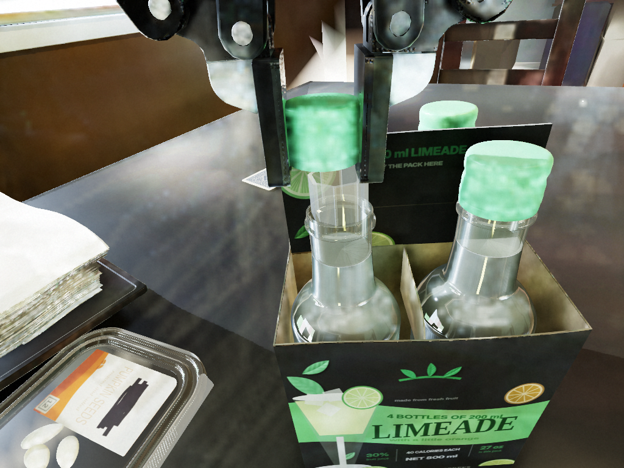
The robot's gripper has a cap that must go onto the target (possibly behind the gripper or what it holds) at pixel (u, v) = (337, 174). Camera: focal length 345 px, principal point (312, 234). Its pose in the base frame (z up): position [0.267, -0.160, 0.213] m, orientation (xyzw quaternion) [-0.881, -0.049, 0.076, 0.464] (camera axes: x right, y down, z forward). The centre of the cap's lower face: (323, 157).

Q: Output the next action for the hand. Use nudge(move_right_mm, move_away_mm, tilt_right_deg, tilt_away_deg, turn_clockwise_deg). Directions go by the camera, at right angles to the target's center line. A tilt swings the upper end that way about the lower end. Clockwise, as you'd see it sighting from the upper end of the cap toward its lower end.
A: nudge(4.2, -4.0, -2, -1, 0)
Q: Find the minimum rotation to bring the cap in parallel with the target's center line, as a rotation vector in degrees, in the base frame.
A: [1, -1, 0]
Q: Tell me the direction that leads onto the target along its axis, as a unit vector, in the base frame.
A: [0.00, 0.00, -1.00]
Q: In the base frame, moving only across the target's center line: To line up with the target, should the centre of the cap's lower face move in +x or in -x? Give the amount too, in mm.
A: +x, 5 mm
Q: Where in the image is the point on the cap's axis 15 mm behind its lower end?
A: (321, 112)
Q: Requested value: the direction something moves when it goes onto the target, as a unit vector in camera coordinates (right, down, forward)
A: [0.09, 0.83, 0.56]
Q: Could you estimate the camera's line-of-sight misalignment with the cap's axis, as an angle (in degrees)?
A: 70°
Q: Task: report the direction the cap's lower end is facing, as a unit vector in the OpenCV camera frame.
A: [0.06, 0.84, 0.54]
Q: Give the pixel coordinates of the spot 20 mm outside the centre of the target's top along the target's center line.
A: (334, 113)
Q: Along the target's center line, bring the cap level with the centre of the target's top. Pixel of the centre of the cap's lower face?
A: (324, 170)
